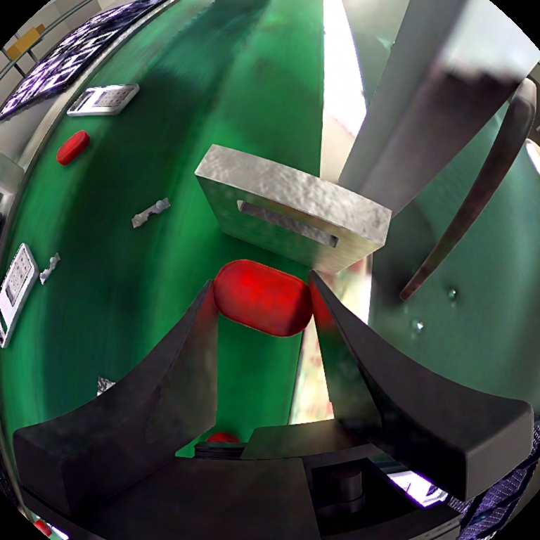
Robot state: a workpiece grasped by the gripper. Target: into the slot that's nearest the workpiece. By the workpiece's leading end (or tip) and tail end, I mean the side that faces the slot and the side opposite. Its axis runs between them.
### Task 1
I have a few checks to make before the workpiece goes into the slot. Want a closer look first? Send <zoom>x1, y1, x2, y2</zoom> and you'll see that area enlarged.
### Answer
<zoom>200, 170, 380, 350</zoom>
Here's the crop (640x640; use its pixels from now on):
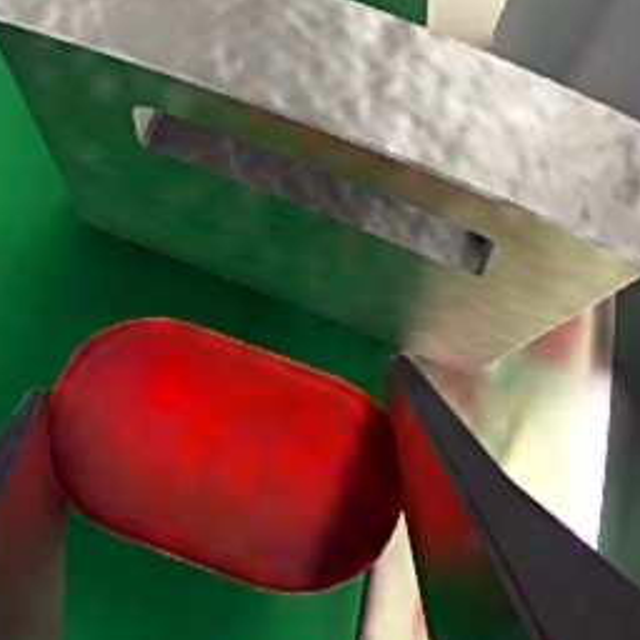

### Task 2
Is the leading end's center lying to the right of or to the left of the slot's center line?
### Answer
right

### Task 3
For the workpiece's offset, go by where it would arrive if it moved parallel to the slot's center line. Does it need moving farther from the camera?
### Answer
No.

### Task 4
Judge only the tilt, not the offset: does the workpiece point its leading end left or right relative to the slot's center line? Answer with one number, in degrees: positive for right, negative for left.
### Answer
-1

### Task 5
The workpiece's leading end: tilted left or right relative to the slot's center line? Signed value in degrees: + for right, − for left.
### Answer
-1
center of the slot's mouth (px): [314, 190]
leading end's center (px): [263, 354]
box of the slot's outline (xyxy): [132, 108, 501, 273]
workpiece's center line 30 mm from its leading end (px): [195, 536]
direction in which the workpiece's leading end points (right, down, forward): [0.35, -0.92, 0.17]
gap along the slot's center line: 24 mm
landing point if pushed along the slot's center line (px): [318, 220]
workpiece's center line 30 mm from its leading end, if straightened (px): [190, 534]
